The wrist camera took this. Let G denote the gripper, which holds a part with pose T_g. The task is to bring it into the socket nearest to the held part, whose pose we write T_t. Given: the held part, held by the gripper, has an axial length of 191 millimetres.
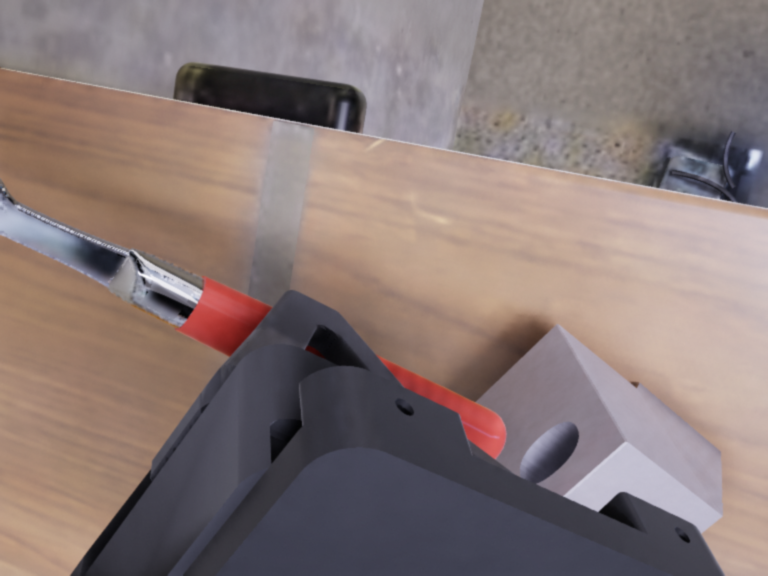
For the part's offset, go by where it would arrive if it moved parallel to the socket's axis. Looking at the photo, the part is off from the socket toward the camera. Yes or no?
No
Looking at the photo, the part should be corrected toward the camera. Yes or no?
Yes
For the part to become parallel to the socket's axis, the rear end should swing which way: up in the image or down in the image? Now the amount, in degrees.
up, 7.8°
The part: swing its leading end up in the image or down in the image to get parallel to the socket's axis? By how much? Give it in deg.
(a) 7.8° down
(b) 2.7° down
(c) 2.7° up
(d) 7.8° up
a
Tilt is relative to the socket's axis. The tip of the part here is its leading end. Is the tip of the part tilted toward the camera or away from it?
away
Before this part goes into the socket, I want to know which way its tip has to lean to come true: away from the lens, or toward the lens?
Toward the lens
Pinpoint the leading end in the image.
x=493, y=449
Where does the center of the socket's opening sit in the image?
x=548, y=452
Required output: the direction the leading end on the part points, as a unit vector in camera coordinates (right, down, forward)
[0.79, 0.44, 0.42]
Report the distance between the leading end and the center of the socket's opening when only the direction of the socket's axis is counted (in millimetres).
12.2 mm
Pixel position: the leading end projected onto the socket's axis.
x=516, y=429
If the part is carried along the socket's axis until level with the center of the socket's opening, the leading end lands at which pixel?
x=526, y=472
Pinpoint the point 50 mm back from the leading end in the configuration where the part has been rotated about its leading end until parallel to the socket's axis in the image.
x=344, y=343
